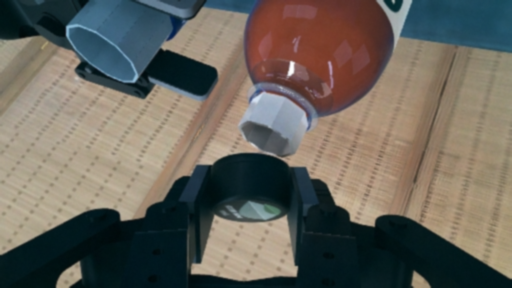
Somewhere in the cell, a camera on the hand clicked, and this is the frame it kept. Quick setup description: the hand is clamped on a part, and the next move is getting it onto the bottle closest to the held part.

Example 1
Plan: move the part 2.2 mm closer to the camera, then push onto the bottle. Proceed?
Not yet. Tilt the part's back end 23.3 degrees left and 6.9 degrees farther from the camera, pivoting on its leading end. Then make that move, and push it straight on.

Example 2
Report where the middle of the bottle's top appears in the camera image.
[266, 140]

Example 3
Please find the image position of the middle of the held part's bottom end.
[250, 169]

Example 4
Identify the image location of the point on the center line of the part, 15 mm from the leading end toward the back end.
[250, 206]

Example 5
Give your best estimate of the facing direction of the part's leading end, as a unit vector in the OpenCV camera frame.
[0.01, -0.88, 0.47]

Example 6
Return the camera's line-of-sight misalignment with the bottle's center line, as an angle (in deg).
65.5 degrees
